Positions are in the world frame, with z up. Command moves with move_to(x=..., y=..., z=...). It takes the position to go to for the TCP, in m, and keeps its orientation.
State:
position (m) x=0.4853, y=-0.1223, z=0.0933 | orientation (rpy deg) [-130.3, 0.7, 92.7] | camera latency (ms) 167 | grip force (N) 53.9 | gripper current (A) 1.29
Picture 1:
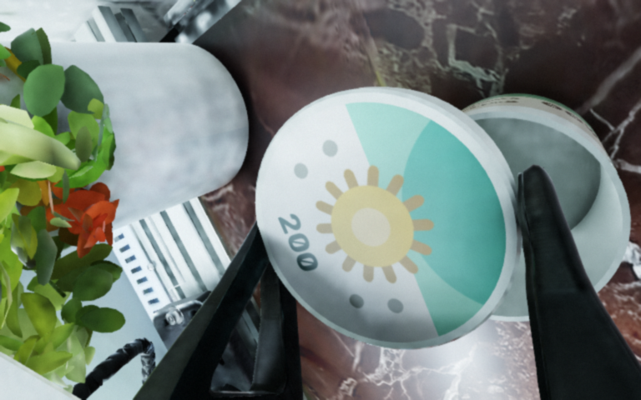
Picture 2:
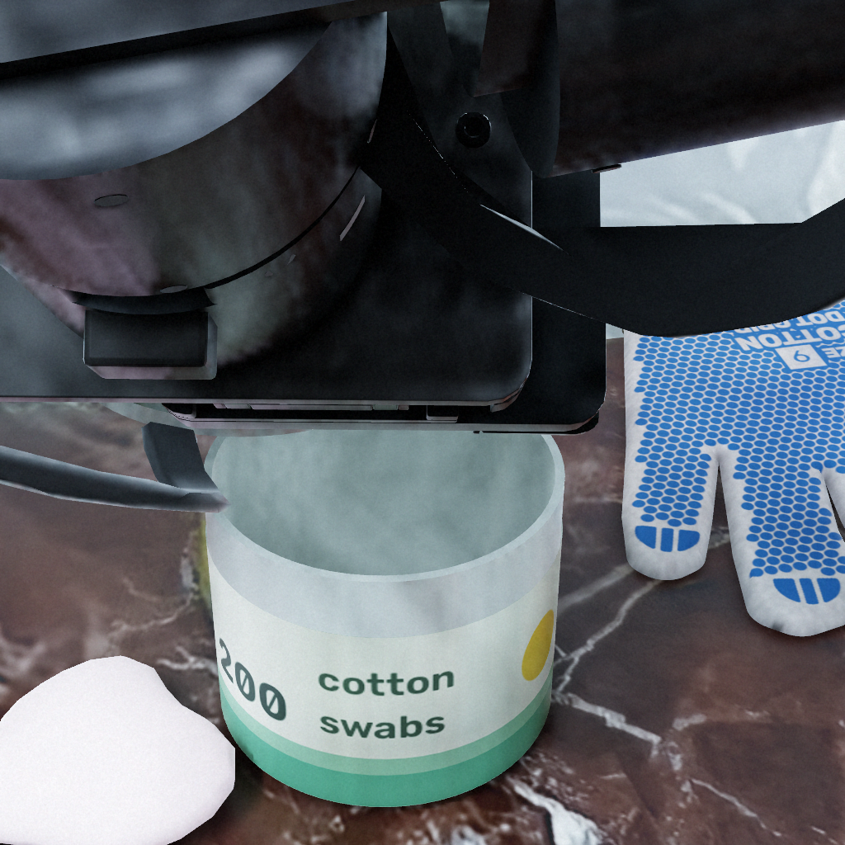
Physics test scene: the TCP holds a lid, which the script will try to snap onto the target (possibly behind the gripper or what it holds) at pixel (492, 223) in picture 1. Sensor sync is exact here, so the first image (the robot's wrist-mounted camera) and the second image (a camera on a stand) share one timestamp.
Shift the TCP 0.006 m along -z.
move_to(x=0.4853, y=-0.1223, z=0.0873)
